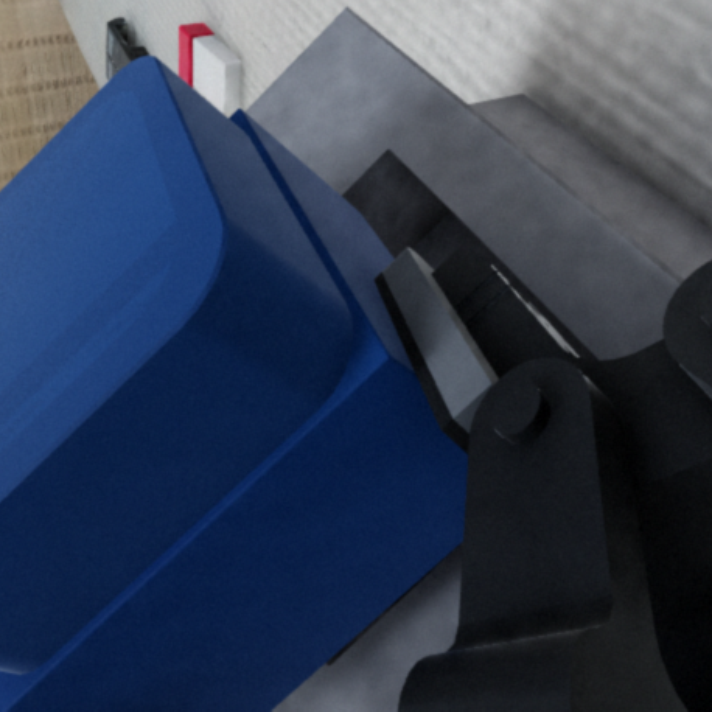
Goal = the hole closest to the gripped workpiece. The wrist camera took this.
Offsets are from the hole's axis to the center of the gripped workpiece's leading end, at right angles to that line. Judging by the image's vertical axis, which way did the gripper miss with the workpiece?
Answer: Down

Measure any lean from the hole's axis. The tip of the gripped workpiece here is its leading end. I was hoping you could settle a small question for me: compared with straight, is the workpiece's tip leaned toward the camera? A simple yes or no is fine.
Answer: Yes

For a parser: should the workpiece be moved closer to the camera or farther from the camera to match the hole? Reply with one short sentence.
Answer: It should be moved closer to the camera.

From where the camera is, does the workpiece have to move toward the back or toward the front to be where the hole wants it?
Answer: front

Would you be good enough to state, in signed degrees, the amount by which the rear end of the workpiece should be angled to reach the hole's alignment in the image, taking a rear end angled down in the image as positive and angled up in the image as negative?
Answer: +8°
